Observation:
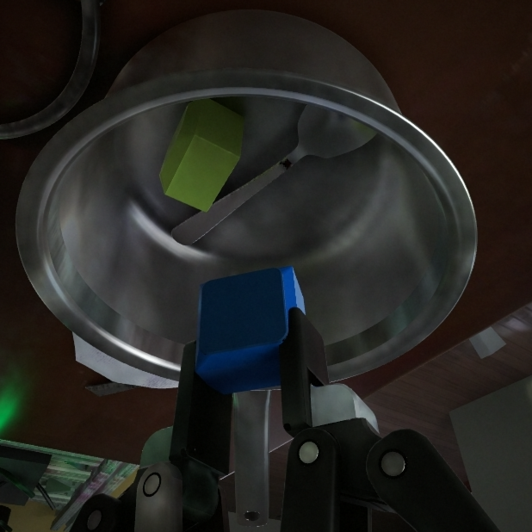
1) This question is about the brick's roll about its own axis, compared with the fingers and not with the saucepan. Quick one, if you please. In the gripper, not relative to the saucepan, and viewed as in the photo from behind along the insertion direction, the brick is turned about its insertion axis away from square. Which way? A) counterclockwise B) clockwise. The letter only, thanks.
B

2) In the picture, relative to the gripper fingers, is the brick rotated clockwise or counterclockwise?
It's rotated clockwise.

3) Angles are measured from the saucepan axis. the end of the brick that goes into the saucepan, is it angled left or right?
left

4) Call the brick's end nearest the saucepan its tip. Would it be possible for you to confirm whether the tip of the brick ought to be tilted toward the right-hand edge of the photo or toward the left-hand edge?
It ought to be tilted toward the right-hand edge.

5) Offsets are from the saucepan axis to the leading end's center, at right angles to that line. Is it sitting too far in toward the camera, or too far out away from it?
Too far in toward the camera

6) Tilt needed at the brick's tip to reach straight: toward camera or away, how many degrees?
Away, 5°
